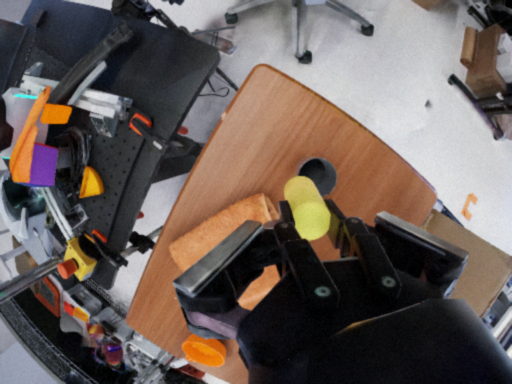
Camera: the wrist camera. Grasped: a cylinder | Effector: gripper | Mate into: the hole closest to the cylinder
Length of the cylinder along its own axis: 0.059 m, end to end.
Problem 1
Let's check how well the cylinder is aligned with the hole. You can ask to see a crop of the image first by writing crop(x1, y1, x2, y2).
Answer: crop(230, 120, 360, 250)
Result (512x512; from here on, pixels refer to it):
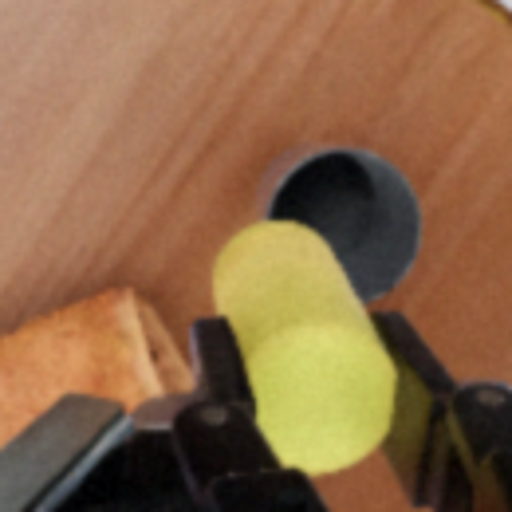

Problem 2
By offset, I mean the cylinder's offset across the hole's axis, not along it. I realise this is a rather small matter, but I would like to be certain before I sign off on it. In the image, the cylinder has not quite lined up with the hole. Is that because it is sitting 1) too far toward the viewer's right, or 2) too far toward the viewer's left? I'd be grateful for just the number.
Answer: 2

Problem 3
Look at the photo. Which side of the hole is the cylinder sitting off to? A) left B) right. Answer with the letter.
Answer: A

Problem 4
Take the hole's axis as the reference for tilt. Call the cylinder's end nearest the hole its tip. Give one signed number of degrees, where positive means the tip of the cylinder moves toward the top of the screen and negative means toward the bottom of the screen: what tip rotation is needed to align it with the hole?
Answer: -10.4

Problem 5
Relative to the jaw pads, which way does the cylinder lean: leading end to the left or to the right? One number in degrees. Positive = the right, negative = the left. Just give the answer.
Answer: 2.2

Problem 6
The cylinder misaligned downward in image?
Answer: Yes
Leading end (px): (275, 280)
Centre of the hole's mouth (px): (344, 228)
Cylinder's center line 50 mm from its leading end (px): (310, 379)
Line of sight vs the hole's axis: 11.6°
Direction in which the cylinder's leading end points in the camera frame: [0.05, -0.37, 0.93]
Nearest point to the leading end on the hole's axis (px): (366, 247)
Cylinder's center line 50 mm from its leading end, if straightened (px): (295, 332)
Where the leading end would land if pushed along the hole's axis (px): (265, 256)
